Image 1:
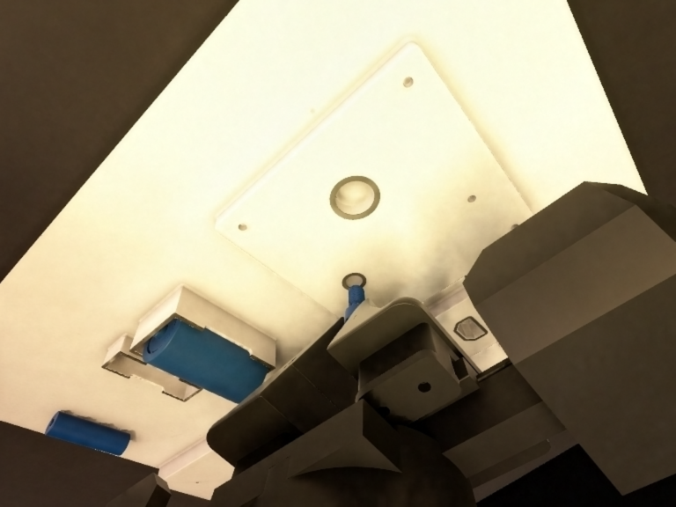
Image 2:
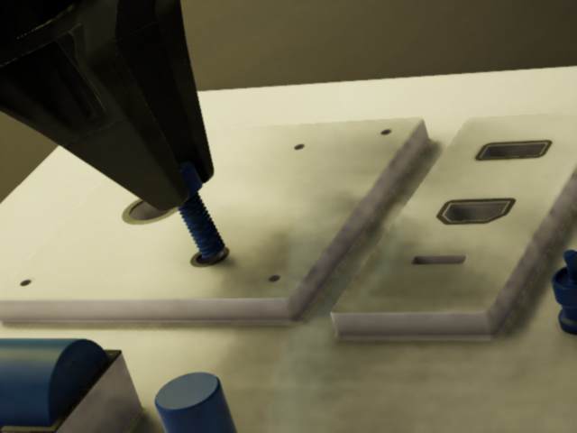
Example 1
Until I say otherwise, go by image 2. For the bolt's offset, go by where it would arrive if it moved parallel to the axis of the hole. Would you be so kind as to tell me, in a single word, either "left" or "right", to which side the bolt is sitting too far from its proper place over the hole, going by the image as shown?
right
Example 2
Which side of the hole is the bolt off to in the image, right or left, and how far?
Right, 1.7 mm
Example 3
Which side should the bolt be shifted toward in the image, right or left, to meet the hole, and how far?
Left, 1.7 mm
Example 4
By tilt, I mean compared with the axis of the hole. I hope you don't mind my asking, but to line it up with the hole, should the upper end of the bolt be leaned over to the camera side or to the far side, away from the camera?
Camera side
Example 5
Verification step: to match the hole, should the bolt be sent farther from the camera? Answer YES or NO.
YES
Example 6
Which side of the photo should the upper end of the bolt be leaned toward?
The right.
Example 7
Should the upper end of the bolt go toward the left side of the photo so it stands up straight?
No
